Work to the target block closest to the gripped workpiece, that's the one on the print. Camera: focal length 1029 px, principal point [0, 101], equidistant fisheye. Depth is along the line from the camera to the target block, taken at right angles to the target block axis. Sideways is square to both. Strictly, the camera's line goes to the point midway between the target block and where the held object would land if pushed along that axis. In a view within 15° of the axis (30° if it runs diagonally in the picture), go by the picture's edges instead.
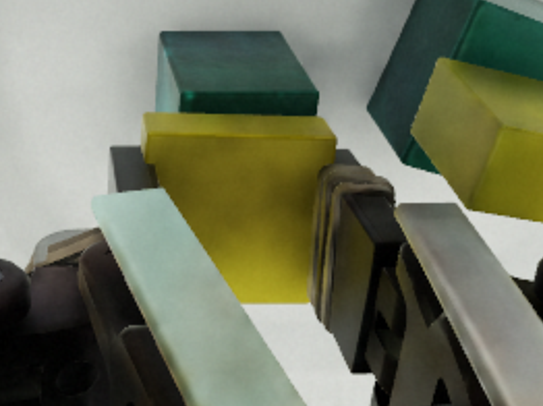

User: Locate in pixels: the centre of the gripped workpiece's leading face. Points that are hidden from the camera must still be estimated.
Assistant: [225, 198]

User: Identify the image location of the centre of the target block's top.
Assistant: [242, 185]

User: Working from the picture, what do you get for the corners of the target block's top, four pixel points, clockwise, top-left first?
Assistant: [180, 93], [322, 91], [297, 266], [167, 271]

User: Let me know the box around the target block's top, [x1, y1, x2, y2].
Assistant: [167, 91, 322, 271]

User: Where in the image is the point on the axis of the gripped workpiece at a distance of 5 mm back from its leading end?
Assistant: [230, 211]

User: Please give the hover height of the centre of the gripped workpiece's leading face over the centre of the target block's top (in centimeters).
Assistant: 0.28

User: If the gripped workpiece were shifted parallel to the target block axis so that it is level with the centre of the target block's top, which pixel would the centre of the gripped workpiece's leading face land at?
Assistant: [222, 190]

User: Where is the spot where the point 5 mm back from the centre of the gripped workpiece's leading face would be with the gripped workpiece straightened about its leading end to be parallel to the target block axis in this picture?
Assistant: [230, 213]

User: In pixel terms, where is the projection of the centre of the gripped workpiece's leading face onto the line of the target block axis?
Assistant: [246, 193]

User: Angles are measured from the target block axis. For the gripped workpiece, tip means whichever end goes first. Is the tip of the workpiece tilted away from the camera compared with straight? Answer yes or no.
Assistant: yes

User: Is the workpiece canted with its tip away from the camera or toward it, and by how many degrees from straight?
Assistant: Tip away from the camera, 5°

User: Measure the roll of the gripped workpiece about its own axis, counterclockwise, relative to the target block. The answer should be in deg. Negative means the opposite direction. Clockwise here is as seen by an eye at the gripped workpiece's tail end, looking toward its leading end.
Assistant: -2

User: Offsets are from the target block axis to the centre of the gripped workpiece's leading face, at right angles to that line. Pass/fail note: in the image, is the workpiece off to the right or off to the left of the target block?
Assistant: Off to the left

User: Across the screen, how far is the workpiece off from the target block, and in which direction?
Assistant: 3.6 mm to the left

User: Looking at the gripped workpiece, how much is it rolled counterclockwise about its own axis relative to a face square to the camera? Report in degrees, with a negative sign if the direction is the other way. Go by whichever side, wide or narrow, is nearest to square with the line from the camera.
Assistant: -24
